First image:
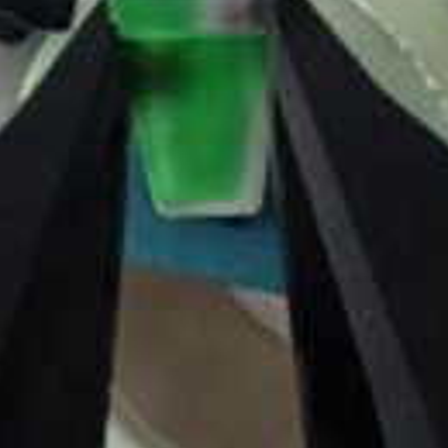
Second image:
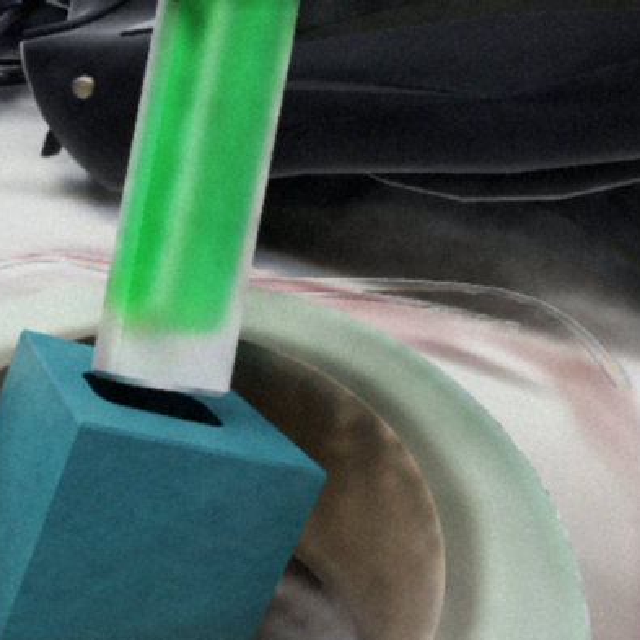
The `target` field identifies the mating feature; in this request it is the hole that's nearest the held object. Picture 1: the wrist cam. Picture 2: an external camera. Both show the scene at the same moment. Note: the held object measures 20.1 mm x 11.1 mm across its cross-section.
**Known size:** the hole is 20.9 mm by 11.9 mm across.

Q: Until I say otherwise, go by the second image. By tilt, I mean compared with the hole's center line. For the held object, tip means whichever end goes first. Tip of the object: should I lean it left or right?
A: Left.
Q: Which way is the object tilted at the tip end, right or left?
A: Right
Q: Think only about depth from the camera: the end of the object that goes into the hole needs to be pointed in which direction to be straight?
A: Away from the camera
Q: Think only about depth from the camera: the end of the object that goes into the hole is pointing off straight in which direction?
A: Toward the camera
